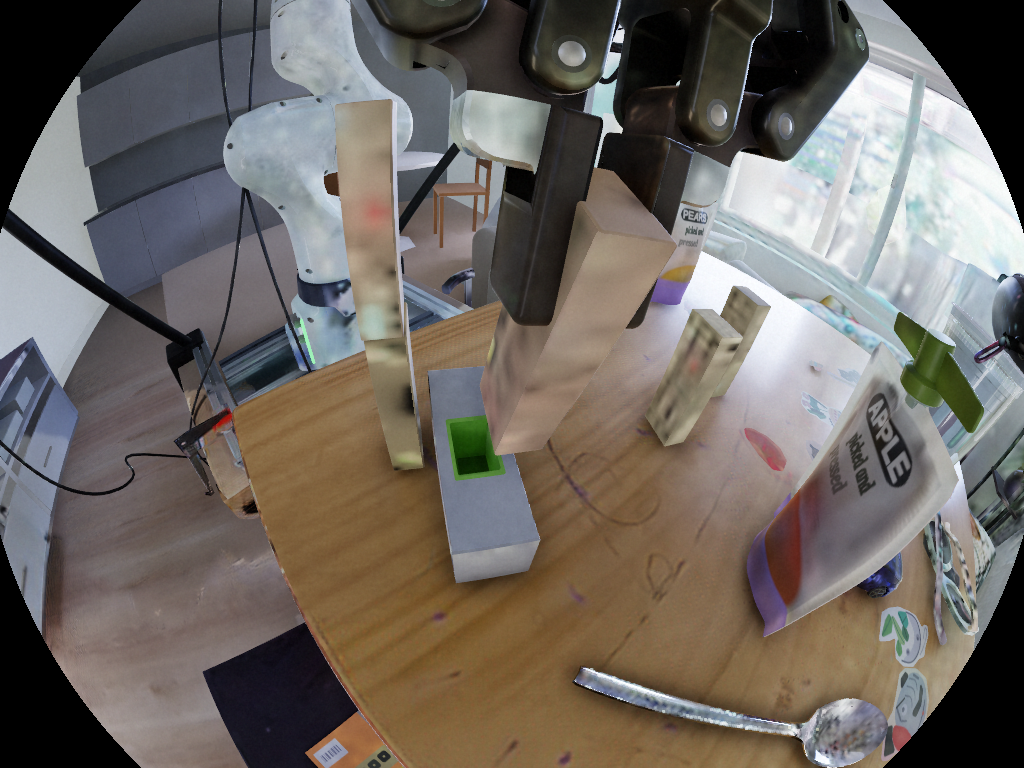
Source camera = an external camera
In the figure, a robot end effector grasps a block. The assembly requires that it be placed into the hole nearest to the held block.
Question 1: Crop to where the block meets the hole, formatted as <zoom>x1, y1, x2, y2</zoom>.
<zoom>230, 0, 860, 630</zoom>
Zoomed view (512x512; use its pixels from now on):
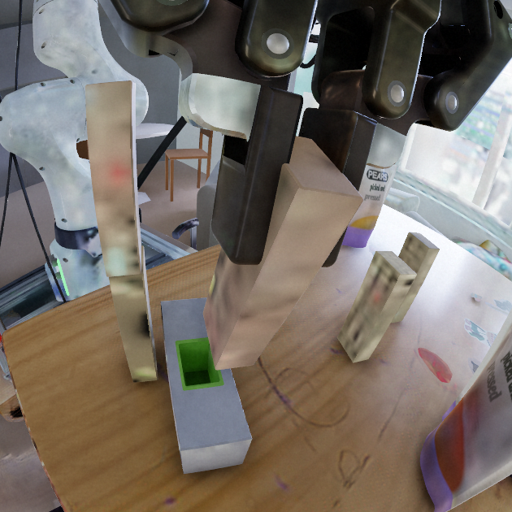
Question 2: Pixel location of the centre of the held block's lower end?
[227, 338]
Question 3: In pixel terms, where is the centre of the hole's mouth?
[198, 361]
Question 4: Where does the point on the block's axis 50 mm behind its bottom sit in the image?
[269, 244]
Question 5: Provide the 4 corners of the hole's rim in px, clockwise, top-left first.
[178, 343], [209, 340], [220, 381], [185, 386]
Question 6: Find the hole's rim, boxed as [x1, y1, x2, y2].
[178, 340, 220, 386]
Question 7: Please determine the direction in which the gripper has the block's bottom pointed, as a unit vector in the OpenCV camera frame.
[-0.22, 0.54, 0.81]
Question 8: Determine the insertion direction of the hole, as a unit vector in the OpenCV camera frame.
[-0.09, 0.74, 0.66]
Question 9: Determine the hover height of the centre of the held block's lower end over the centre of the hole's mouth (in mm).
31 mm
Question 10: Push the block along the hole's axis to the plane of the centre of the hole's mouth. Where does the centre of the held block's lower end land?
[221, 383]
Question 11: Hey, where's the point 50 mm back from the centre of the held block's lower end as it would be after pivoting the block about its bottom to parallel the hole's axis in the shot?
[242, 215]
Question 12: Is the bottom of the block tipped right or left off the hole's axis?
Left
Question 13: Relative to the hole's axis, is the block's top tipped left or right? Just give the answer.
Right
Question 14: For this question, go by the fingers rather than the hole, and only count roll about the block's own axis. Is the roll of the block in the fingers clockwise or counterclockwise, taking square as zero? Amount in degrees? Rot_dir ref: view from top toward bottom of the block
Counterclockwise, 1.6°
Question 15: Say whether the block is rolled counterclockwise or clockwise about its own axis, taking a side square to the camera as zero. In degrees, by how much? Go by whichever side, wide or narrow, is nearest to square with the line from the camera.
Counterclockwise, 34.3°
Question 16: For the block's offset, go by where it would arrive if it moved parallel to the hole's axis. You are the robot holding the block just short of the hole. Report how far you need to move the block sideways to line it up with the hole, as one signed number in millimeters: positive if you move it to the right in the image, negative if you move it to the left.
-12 mm
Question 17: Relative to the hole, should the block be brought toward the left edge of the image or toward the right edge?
It should be brought toward the left edge.
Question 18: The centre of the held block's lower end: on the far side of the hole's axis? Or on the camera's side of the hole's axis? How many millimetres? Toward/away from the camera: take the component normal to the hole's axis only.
Camera's side, 12 mm
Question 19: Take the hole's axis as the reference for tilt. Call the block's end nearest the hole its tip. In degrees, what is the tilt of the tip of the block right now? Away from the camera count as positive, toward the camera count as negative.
+14.2°
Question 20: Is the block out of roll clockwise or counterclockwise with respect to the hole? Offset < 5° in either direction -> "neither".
neither
